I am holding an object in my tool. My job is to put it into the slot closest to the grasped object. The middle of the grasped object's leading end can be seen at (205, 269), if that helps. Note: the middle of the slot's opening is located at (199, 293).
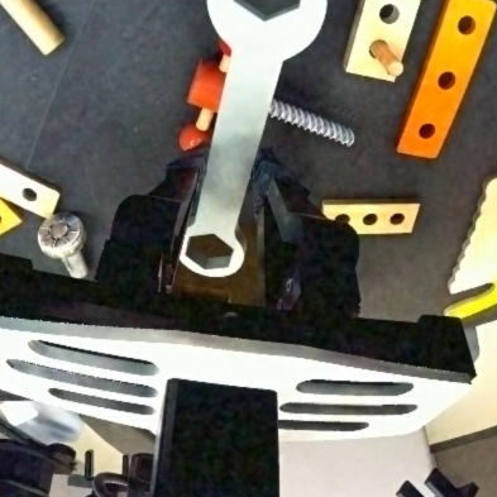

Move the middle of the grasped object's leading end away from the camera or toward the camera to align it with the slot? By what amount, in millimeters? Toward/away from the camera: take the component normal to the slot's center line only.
2.4 mm toward

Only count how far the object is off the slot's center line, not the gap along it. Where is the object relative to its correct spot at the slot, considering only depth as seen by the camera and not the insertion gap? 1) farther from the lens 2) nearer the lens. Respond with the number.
1

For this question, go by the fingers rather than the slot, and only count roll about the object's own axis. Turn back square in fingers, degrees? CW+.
-8°

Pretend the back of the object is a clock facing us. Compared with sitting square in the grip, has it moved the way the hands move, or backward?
It has moved the way the hands move, 8°.

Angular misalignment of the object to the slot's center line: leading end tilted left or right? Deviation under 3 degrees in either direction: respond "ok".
ok

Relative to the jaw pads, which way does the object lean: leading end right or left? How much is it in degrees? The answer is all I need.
0 degrees

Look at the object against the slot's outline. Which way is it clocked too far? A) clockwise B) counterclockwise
A
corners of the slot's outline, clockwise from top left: (168, 281), (231, 291), (230, 305), (166, 295)
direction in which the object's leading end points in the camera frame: [-0.21, 0.75, 0.62]
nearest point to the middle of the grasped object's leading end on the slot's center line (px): (204, 272)
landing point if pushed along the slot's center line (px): (199, 290)
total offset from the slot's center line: 2.4 mm
